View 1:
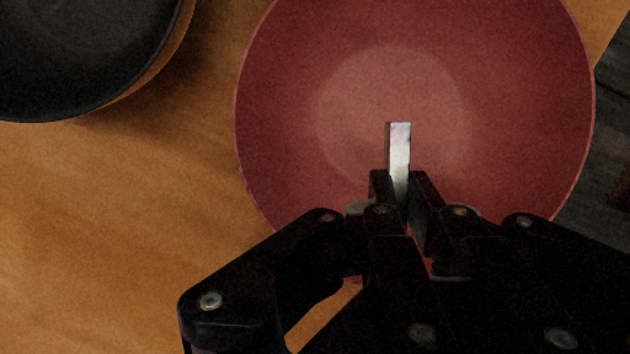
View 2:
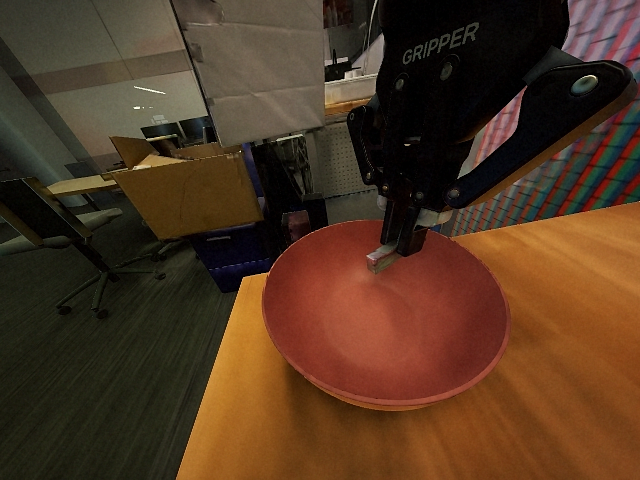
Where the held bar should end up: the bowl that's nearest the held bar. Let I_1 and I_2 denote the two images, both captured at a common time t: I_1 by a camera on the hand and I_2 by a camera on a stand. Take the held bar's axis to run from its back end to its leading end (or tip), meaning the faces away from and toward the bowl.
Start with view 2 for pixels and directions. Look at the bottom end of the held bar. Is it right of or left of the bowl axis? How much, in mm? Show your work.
Leading end at [397, 254], bowl at [366, 269]
Gap along the axis ≈ 6.9 mm
Pushed straight in, it lands at [397, 260]
Its miss has a component of 30.2 px right
Scale that way ≈ 1.3 px/mm
Offset = 30.2 / 1.3 = 23.2 mm
Answer: Right, 23.2 mm
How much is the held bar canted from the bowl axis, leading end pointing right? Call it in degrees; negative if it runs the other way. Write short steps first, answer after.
Leading end at [397, 254]
10 mm back along its center line: [398, 244]
If it were straight, that would be at [398, 244]
The difference has a component of 0.9 px left
At about 1.4 px/mm, that's 0.9 / 1.4 = 0.6 mm
Its back end leans asin(0.6 / 10) = 3° that way, so its leading end points right
Answer: 3
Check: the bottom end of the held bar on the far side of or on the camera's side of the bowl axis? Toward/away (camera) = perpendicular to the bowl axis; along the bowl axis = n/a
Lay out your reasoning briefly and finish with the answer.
View 2: leading end at [397, 254], bowl at [366, 269]
View 1: leading end at [392, 183], bowl at [409, 127]
Let g be the gap along the axis, d the offset away from view 2's camera, and s the offset to the right in view 2
s ≈ 23.2 mm
In view 2 it looks 12.7 mm out along the axis: 0.73 g + 0.68 d - 0.07 s = 12.7
In view 1 it looks 1.7 mm out along the axis: 0.22 g + 0.84 d - 0.49 s = 1.7
Solving: g = 6.8 mm, d = 13.8 mm
Answer: Far side
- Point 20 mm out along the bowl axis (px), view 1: [419, 130]
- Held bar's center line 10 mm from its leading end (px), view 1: [397, 186]
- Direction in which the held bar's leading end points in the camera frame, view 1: [0.00, -0.14, 0.99]
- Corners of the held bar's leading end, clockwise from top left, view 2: [367, 269], [416, 236], [426, 240], [376, 275]
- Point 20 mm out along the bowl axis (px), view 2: [366, 249]
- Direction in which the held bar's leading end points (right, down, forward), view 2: [0.22, 0.82, 0.53]
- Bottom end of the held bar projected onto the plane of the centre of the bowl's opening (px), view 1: [390, 180]
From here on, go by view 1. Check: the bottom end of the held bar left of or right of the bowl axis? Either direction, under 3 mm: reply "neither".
Left
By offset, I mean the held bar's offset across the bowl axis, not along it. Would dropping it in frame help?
No
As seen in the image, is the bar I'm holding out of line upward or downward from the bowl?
downward
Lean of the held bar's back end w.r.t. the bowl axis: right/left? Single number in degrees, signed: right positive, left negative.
2
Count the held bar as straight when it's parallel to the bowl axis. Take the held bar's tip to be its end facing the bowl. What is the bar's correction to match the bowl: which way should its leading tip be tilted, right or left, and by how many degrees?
Right, 2 degrees
